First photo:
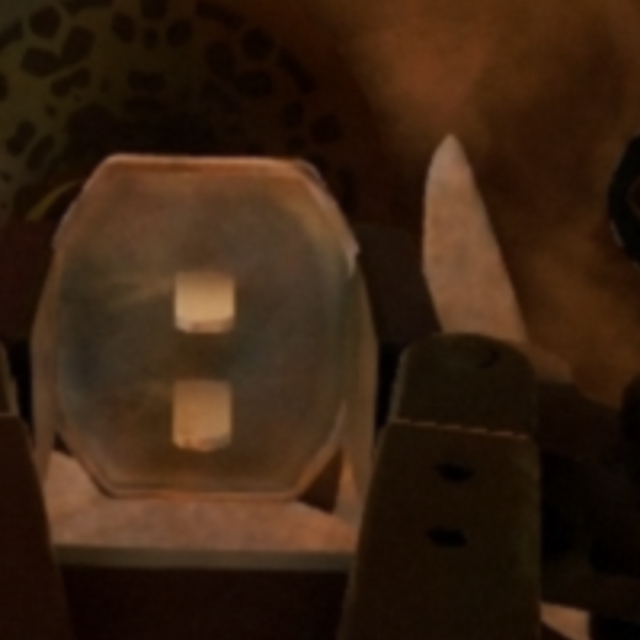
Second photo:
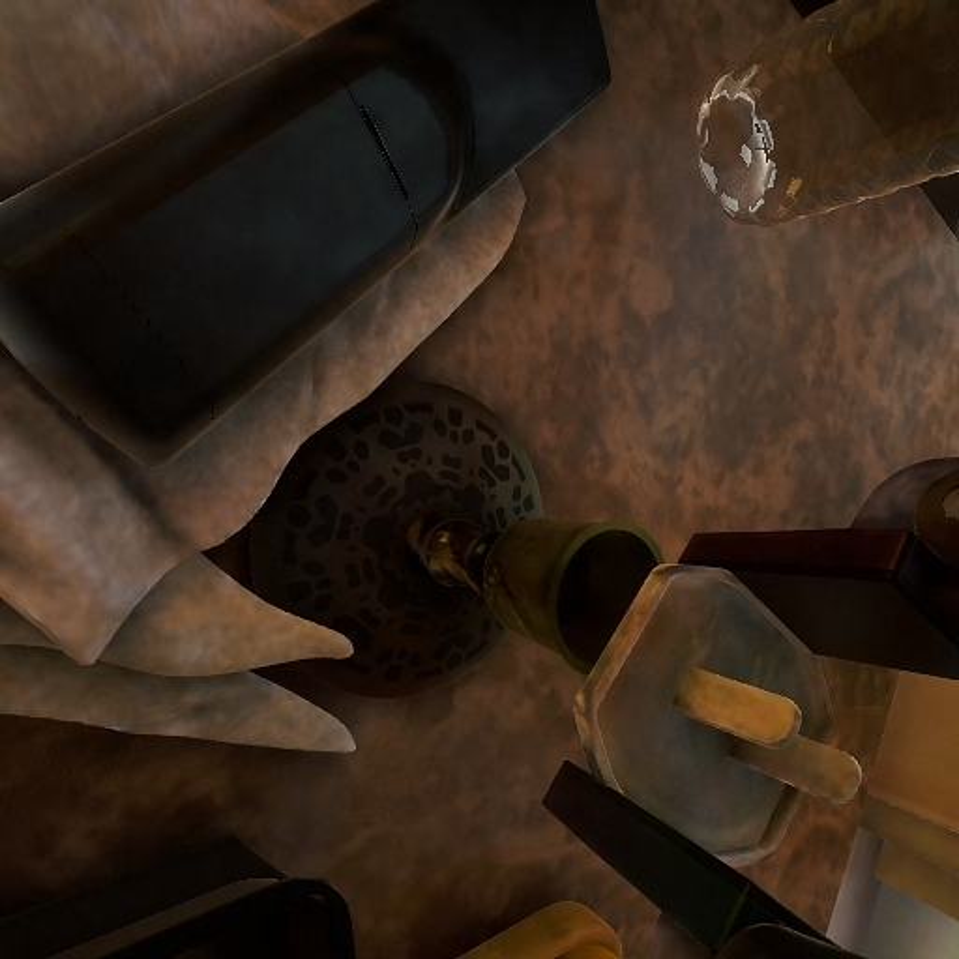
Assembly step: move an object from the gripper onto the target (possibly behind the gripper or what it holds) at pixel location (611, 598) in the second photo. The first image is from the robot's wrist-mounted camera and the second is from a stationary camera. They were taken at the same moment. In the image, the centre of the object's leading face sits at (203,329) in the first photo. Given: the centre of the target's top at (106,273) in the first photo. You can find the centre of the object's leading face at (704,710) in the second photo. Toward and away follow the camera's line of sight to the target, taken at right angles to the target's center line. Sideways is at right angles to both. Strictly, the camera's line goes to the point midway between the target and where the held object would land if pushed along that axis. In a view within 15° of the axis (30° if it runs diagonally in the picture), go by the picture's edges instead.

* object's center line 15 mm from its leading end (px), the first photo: (203,373)
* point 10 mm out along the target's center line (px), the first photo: (101,284)
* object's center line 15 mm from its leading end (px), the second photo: (796,746)
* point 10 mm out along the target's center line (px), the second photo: (651,610)
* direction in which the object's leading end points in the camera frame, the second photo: [-0.42, 0.04, 0.91]
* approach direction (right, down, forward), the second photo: [-0.51, -0.05, 0.86]
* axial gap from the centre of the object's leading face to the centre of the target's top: 30.1 mm
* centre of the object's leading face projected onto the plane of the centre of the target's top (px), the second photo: (569,652)
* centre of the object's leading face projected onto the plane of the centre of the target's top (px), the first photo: (204,291)

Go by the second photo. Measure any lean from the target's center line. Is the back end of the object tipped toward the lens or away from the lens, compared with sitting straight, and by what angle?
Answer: Toward the lens, 8°

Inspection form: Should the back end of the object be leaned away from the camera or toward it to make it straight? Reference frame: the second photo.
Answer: The back end should be leaned 8° away from the camera.

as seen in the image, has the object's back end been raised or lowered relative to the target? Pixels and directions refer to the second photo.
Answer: it's been raised.

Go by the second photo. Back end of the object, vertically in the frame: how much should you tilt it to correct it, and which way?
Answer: 2°, down

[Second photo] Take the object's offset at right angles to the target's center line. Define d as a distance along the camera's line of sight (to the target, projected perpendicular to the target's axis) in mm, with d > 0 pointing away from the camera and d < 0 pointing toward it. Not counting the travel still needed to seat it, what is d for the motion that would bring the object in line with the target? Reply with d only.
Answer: 5.9

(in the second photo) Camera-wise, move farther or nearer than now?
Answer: Farther

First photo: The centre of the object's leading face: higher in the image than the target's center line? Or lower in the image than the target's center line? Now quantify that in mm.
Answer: lower, 2.3 mm

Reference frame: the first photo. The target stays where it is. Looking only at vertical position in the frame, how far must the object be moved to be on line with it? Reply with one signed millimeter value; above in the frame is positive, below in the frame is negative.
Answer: +2.3 mm
